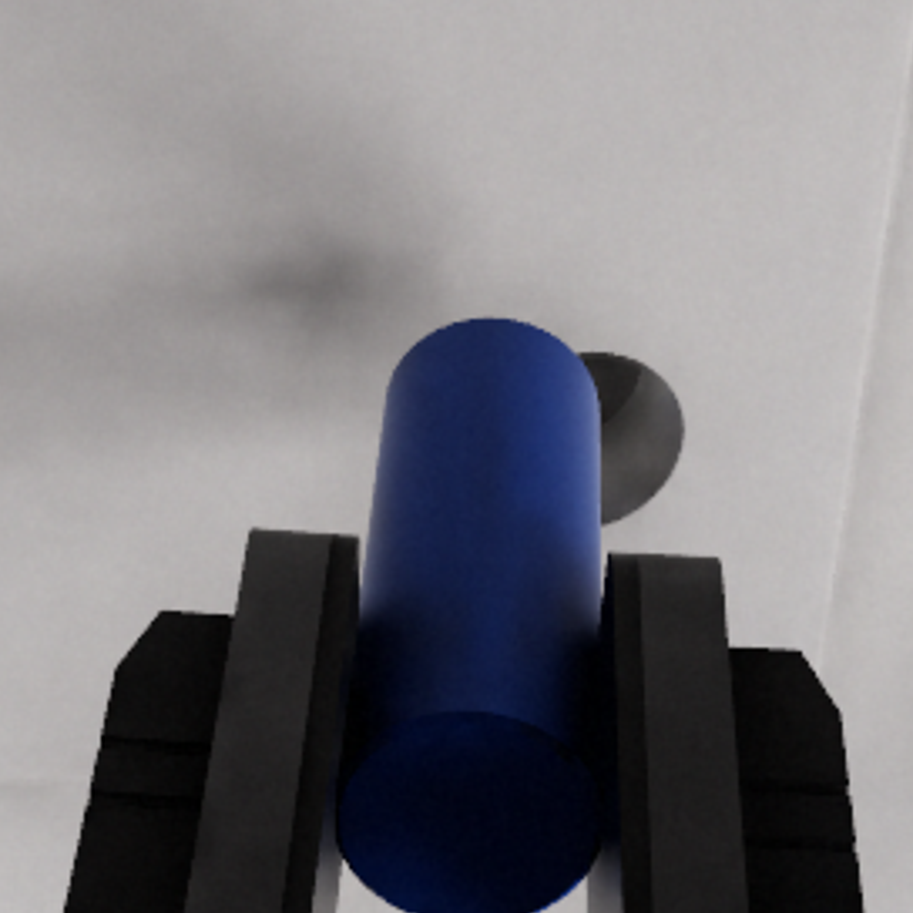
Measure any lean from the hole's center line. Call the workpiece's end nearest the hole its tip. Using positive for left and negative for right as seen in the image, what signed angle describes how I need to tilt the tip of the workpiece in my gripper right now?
11°
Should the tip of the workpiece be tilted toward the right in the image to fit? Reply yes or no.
no
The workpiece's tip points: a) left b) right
b
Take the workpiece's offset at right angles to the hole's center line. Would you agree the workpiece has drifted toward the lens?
Yes
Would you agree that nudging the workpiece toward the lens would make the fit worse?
Yes
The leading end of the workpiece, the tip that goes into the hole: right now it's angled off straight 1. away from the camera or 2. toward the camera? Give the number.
1
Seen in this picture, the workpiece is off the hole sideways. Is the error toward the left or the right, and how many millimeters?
Toward the left, 5.6 mm
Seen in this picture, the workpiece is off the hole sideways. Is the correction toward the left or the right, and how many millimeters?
Toward the right, 5.6 mm
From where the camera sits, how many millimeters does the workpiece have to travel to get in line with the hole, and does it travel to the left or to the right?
5.6 mm, to the right
